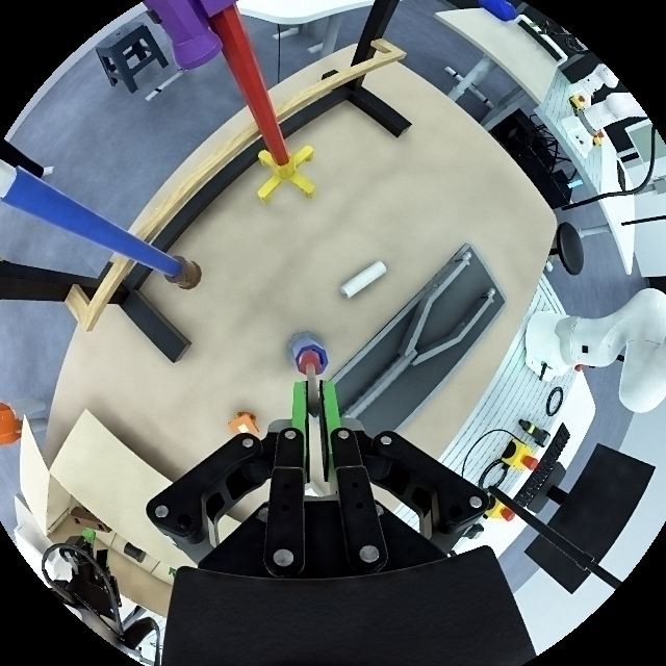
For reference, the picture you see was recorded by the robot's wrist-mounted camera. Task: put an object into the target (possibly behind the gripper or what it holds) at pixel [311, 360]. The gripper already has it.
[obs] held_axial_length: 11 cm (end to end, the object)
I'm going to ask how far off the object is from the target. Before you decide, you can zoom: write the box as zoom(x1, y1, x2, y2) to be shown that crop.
zoom(260, 270, 370, 380)
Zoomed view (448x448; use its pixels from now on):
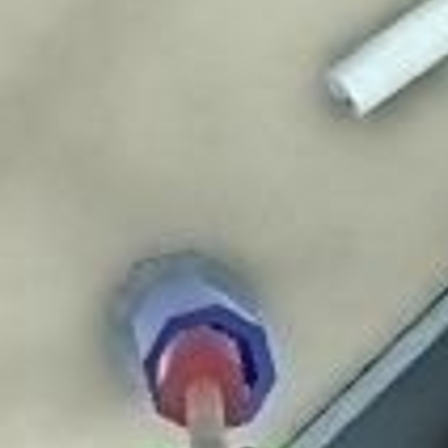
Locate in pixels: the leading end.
[201, 365]
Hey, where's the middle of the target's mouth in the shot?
[210, 371]
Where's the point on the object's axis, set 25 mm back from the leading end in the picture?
[204, 398]
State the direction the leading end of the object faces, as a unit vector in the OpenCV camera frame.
[-0.11, -0.18, 0.98]
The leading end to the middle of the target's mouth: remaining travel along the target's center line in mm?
Unclear when looking along the axis: roughly 0 to 16 mm. A look from the side would settle it.
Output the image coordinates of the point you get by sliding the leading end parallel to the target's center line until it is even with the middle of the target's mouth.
[199, 361]
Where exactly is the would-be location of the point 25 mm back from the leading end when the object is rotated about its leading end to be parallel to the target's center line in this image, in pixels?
[212, 385]
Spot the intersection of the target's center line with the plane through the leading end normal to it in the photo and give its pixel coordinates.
[213, 375]
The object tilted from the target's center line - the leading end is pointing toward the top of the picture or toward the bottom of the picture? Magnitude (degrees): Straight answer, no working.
7° up
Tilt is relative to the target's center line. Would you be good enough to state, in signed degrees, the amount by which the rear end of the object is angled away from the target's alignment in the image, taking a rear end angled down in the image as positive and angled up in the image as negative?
+7°
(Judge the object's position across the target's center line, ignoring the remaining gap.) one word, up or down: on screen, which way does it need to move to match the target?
down
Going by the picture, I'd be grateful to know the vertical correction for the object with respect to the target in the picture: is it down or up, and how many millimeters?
Down, 2.5 mm
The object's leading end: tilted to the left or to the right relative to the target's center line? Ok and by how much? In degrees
4° right
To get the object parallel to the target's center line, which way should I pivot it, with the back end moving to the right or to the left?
right
